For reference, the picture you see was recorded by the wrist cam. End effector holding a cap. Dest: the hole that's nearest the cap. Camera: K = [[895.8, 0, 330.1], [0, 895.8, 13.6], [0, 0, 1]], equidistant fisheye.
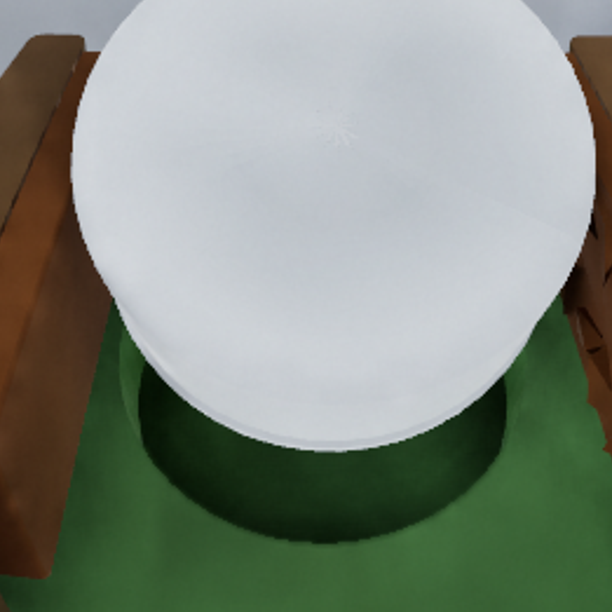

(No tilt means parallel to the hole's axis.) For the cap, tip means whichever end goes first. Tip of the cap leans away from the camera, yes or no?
Yes

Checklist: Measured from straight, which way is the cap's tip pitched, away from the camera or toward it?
The tip is pitched 14° away from the camera.

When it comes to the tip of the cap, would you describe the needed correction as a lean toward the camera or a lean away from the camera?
Toward
